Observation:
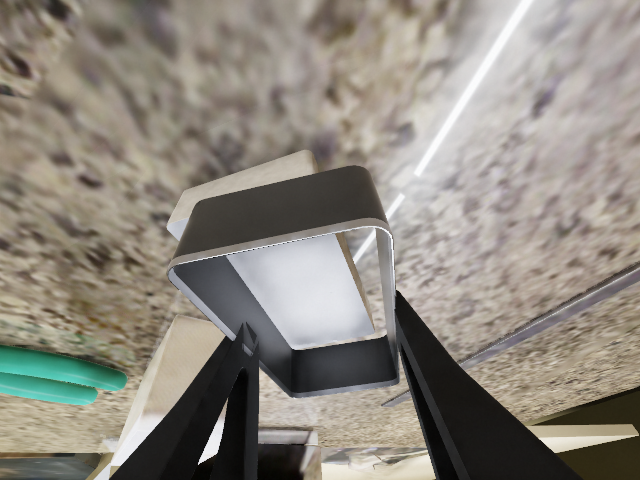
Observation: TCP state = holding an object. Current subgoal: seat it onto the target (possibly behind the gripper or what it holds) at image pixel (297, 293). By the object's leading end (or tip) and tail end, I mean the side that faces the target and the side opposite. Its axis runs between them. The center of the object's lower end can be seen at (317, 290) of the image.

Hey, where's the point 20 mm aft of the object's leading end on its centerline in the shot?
(320, 337)
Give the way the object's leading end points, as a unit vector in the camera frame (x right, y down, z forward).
[-0.06, -0.70, 0.71]
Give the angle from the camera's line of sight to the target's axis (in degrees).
56°
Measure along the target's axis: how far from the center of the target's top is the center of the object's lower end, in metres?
0.0025 m
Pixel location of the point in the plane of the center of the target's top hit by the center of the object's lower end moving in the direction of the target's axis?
(317, 284)
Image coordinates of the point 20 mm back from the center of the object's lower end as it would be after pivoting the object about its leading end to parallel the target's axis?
(320, 337)
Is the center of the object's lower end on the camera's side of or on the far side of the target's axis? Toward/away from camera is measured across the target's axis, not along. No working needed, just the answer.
Camera's side
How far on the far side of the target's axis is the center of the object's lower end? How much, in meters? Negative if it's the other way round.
-0.0058
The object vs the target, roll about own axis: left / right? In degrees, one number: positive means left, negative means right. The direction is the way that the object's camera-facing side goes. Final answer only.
-5
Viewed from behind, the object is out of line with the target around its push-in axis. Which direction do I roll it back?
Counterclockwise
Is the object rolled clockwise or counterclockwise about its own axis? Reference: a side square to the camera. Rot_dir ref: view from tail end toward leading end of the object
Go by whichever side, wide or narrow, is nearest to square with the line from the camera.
Counterclockwise
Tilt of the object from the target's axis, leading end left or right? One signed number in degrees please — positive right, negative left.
0
